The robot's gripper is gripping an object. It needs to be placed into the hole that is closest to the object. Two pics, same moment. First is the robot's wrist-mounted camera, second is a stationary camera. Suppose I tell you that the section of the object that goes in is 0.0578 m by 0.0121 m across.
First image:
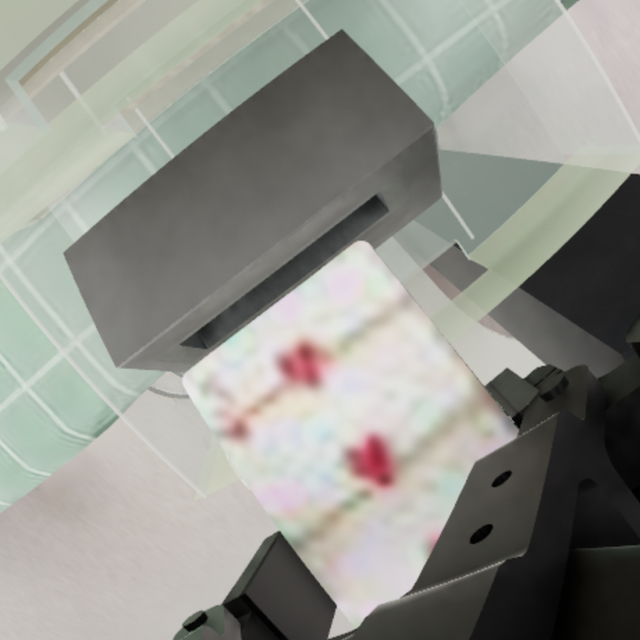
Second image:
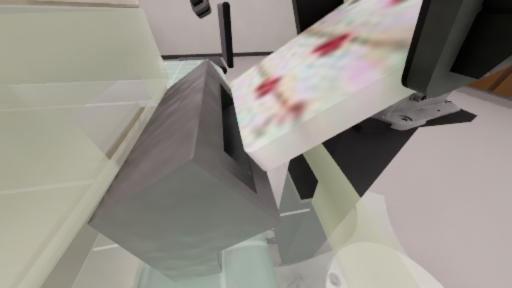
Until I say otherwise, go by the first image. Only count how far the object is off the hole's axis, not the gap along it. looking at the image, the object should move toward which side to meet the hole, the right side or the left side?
the right side
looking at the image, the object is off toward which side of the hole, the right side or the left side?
the left side
